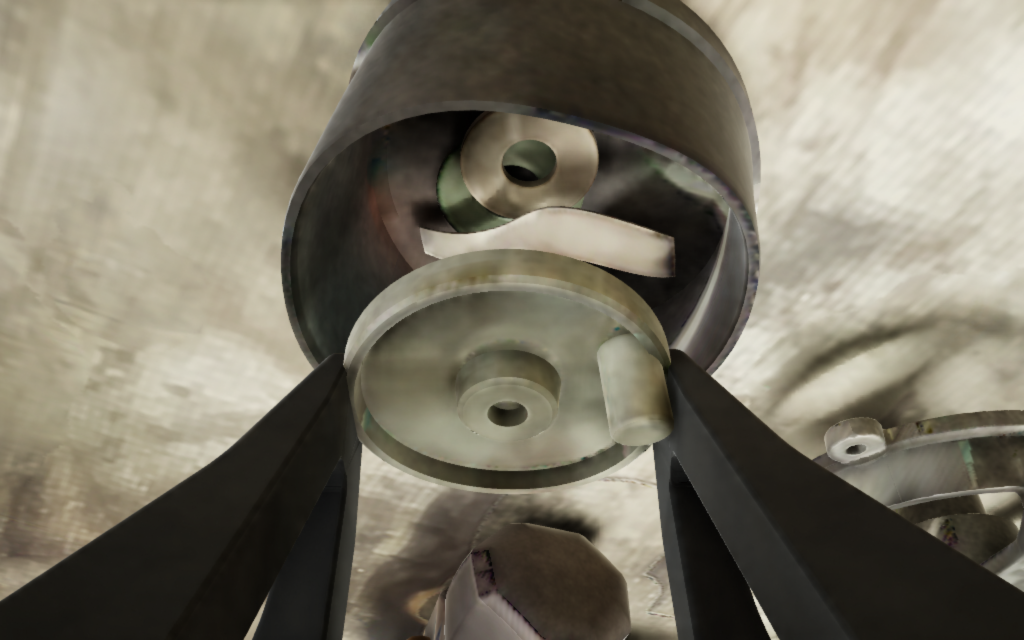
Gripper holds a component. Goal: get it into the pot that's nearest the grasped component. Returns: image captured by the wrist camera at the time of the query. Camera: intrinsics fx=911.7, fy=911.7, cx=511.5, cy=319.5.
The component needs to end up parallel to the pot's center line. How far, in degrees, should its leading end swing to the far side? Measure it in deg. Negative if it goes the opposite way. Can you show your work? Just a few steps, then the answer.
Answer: If it were straight, the component would be seen about 46° from end-on
It's seen about 47° from end-on
Its rear end leans 47 - 46 = 1° to the far side, so its leading end points to the near side
Answer: 1

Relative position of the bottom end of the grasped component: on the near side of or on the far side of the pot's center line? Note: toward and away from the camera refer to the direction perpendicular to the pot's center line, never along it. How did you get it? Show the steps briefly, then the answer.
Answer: Leading end at (506, 369), pot at (509, 316)
Gap along the axis ≈ 13.9 mm
Pushed straight in, it lands at (506, 302)
Its miss has a component of 14.5 px to the near side
Scale that way ≈ 4.99 px/mm
Offset = 14.5 / 4.99 = 2.9 mm
Answer: near side

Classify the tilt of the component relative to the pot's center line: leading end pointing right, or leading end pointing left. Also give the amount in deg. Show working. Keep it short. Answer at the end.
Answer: Leading end at (506, 369)
10 mm back along its center line: (505, 426)
If it were straight, that would be at (507, 425)
The difference has a component of 1.4 px left
At about 7.76 px/mm, that's 1.4 / 7.76 = 0.2 mm
Its rear end leans asin(0.2 / 10) = 1° that way, so its leading end points right
Answer: right, 1°
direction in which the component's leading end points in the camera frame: [0.01, -0.70, 0.72]
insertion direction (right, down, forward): [-0.01, -0.68, 0.74]
